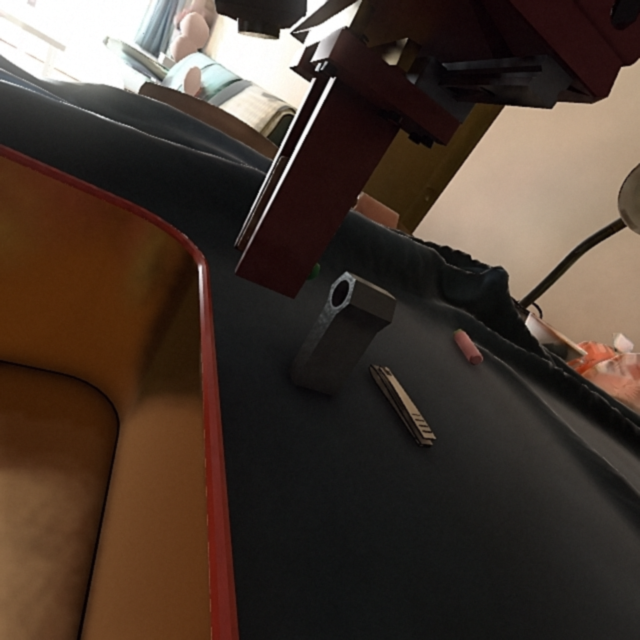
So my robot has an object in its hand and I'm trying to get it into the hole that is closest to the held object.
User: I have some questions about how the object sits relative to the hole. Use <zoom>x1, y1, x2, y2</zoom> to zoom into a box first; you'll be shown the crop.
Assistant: <zoom>280, 220, 380, 320</zoom>
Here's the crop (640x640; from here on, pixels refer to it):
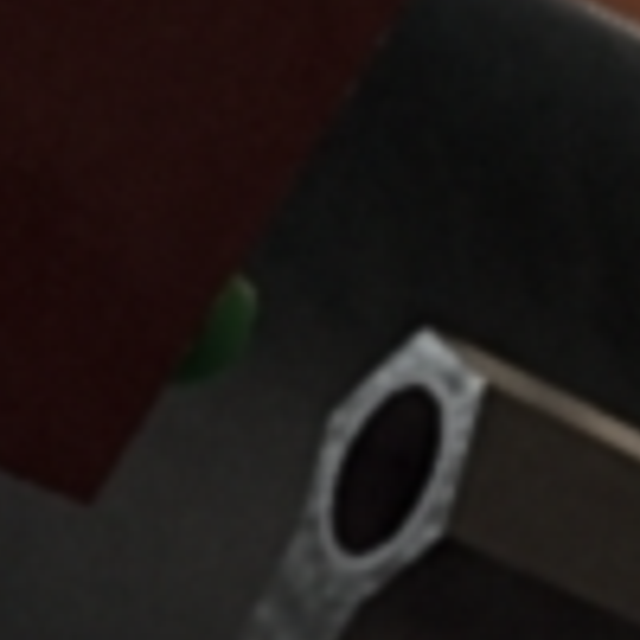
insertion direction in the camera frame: [0.81, 0.33, 0.47]
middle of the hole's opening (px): (384, 469)
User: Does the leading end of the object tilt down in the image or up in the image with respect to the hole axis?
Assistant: up
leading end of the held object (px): (244, 336)
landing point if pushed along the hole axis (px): (396, 409)
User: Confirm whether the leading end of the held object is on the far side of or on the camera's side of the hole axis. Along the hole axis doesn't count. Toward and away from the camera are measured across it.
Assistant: far side
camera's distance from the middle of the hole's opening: 15.7 cm
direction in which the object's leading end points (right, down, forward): [0.88, 0.24, 0.41]
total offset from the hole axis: 4.4 mm
